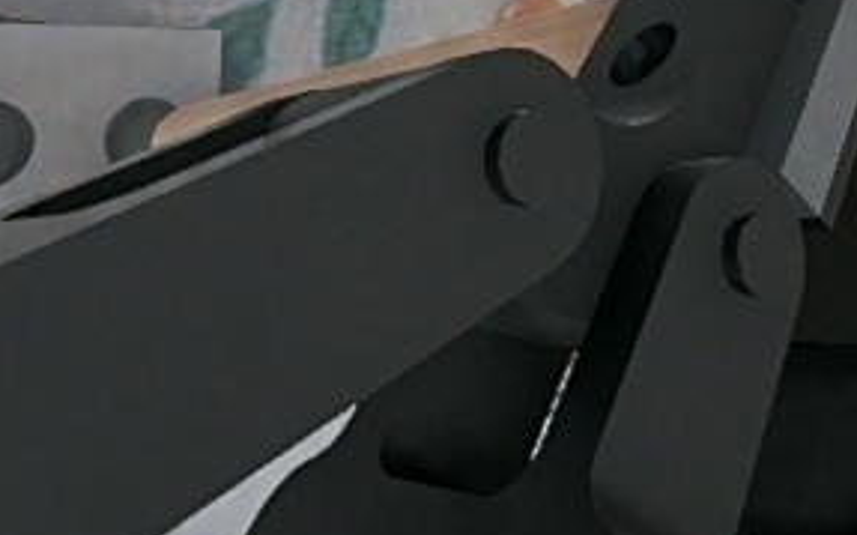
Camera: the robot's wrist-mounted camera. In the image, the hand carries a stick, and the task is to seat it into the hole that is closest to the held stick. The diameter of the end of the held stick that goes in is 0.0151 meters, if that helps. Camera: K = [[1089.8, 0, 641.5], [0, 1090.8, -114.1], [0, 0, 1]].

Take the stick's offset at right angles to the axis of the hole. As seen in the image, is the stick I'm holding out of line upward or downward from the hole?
downward

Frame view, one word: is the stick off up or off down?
down

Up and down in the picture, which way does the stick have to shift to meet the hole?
Up

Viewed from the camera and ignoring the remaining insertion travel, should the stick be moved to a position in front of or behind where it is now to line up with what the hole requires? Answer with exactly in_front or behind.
in_front

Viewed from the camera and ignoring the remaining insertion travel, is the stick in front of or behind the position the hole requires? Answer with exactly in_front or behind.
behind

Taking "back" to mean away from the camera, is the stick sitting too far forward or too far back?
too far back
